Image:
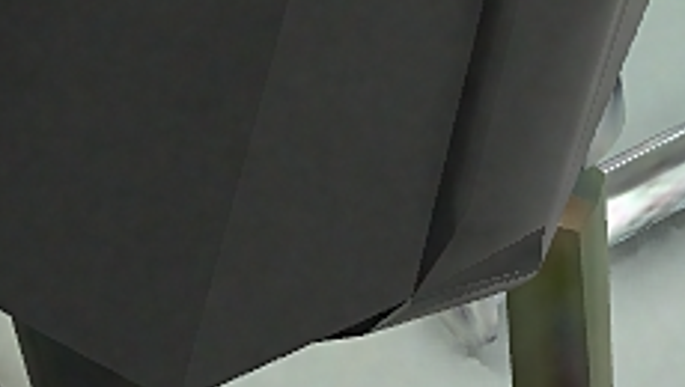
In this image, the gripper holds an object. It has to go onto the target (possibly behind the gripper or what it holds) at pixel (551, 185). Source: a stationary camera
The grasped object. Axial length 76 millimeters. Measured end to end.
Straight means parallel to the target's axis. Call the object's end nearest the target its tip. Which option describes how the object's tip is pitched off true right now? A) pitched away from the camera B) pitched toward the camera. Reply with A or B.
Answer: A
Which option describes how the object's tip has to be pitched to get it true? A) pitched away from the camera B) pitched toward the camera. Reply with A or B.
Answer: B
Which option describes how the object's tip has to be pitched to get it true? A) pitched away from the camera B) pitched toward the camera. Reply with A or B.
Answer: B
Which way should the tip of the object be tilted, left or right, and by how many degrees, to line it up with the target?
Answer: Left, 4 degrees
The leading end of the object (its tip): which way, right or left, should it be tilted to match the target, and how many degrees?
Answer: Left, 4°
